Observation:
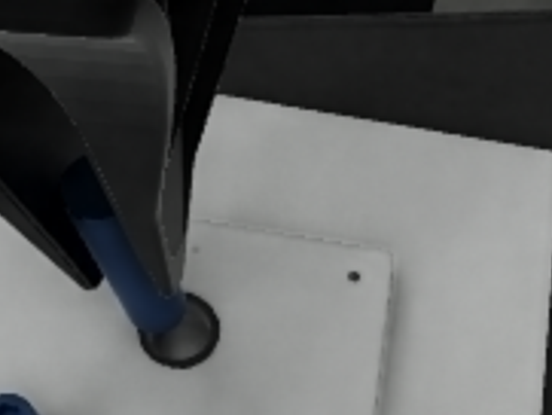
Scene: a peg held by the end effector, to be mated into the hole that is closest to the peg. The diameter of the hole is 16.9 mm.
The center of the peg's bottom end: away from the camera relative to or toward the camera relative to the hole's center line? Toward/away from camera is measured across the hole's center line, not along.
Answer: Away
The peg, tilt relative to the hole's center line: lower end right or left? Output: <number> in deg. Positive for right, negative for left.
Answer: +4
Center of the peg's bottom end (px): [156, 306]
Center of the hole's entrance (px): [178, 329]
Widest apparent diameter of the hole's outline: 65 px
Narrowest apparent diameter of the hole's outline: 59 px
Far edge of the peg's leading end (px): [149, 279]
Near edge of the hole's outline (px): [187, 358]
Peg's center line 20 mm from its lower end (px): [137, 266]
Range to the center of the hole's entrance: 21.5 cm
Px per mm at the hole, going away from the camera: 3.5
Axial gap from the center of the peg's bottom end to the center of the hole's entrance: 0.4 cm
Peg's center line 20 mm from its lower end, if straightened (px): [144, 265]
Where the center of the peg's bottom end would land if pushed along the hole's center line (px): [159, 313]
